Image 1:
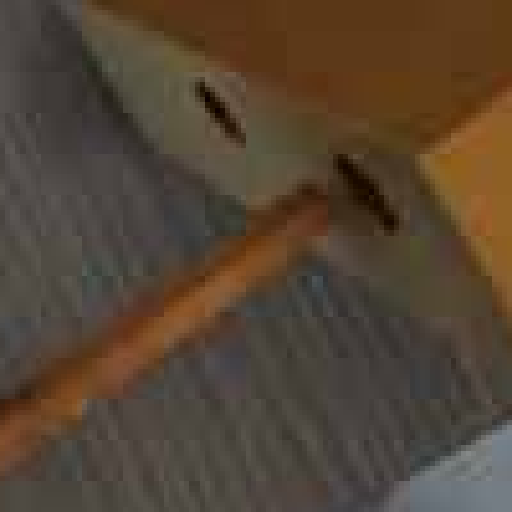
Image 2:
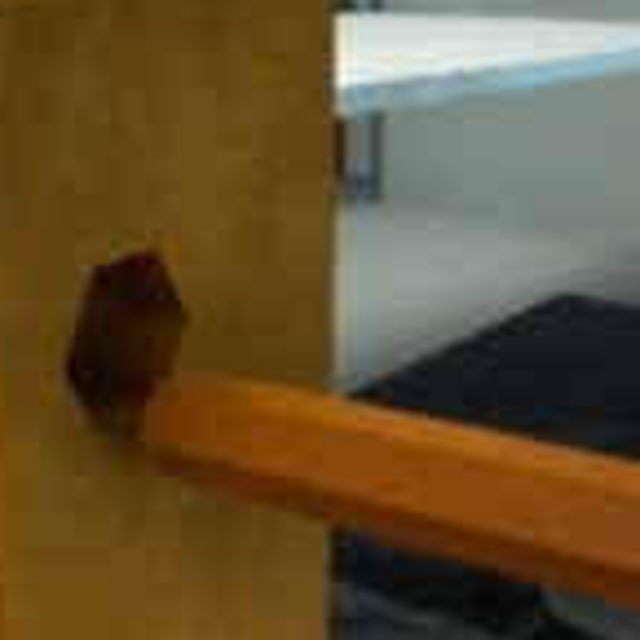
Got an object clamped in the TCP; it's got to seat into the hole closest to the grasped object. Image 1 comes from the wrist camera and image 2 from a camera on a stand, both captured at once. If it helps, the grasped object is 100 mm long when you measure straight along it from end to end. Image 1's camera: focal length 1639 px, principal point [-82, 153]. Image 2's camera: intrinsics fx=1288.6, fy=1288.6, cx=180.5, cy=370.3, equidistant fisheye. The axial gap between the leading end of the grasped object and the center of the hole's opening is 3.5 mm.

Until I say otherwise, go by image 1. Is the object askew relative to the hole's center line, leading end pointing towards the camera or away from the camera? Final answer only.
Away
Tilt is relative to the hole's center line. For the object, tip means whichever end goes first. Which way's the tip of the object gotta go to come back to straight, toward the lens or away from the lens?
Toward
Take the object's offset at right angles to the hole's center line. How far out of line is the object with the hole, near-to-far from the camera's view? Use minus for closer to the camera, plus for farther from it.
+3.9 mm
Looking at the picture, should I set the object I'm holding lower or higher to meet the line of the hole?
lower
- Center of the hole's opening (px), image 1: [366, 193]
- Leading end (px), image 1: [325, 199]
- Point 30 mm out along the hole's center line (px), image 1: [160, 344]
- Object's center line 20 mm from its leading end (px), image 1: [192, 297]
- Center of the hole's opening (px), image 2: [128, 343]
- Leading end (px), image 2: [168, 419]
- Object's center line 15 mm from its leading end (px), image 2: [360, 464]
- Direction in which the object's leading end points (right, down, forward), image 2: [-0.75, -0.15, 0.64]
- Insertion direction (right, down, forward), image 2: [-0.77, -0.20, 0.60]
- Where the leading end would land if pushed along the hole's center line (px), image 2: [128, 407]
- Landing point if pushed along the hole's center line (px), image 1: [348, 182]
